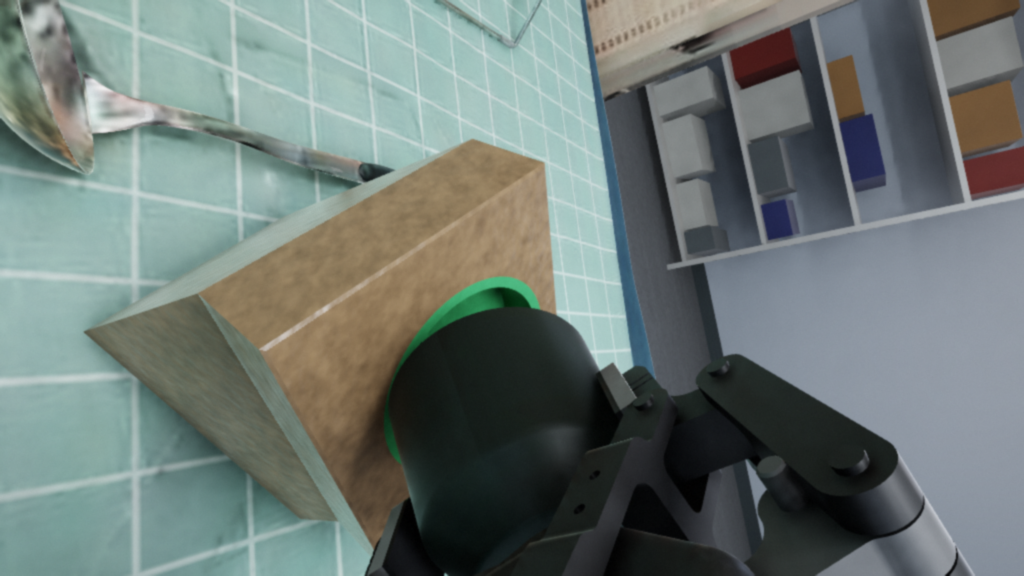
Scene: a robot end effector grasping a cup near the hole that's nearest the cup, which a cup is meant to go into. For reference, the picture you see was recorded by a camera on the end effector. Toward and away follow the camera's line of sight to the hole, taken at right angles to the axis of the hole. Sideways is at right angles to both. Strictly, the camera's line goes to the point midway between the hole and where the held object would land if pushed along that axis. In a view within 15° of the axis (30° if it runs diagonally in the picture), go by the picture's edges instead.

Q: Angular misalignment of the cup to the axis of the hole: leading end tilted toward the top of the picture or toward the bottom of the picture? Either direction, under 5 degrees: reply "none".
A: up
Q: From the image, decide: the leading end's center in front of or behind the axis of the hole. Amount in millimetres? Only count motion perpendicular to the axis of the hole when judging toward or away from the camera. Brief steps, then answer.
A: Leading end at [494, 392], hole at [472, 375]
Gap along the axis ≈ 20.2 mm
Pushed straight in, it lands at [456, 367]
Its miss has a component of 17.4 px toward the viewer
Scale that way ≈ 1.42 px/mm
Offset = 17.4 / 1.42 = 12.3 mm
Answer: in front, 12.3 mm
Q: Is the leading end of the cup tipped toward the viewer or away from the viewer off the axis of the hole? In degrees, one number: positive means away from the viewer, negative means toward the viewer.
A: 19
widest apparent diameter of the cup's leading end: 210 px
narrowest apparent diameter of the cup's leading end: 147 px
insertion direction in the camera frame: [-0.73, -0.38, 0.57]
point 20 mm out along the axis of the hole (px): [508, 400]
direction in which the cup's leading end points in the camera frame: [-0.29, -0.54, 0.79]
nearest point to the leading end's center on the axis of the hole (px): [508, 400]
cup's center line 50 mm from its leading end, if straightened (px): [606, 468]
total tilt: 30 degrees
